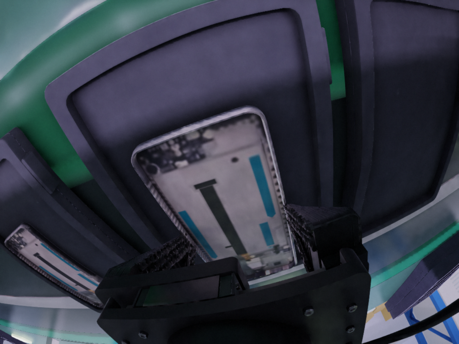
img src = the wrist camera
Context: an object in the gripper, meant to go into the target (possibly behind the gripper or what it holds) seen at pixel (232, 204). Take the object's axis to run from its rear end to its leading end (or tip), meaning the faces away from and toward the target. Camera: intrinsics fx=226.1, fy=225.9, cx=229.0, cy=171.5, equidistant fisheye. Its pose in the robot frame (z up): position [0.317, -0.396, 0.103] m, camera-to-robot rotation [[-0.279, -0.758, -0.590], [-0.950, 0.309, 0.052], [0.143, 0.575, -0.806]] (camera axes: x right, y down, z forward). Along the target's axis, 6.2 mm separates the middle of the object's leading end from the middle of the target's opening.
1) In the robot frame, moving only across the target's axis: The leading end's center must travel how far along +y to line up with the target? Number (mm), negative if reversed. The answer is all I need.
-2.2
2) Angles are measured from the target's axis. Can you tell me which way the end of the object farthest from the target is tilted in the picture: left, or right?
Left
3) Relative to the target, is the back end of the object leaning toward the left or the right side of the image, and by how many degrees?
Toward the left side, 4 degrees
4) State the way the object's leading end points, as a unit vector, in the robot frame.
[0.00, -0.06, -1.00]
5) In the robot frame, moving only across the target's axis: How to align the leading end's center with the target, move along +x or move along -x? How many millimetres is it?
+x, 12.5 mm
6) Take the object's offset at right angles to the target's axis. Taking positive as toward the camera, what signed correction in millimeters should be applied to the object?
+12.7 mm
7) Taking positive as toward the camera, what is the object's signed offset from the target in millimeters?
-12.7 mm
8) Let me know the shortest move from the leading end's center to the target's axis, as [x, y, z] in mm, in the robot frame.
[12.5, -2.2, 0.0]
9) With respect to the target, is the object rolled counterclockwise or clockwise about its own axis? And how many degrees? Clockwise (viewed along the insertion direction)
Counterclockwise, 2°
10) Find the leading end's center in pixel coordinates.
(235, 222)
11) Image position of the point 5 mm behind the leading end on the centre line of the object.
(236, 227)
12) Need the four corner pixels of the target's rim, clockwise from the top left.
(58, 96), (300, 4), (320, 252), (201, 288)
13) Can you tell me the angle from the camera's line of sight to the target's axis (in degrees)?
45°
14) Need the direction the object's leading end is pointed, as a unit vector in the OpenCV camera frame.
[-0.08, -0.60, 0.80]
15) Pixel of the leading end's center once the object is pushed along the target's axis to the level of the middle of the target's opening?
(234, 216)
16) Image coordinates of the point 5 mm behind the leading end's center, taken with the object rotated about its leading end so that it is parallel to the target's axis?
(237, 227)
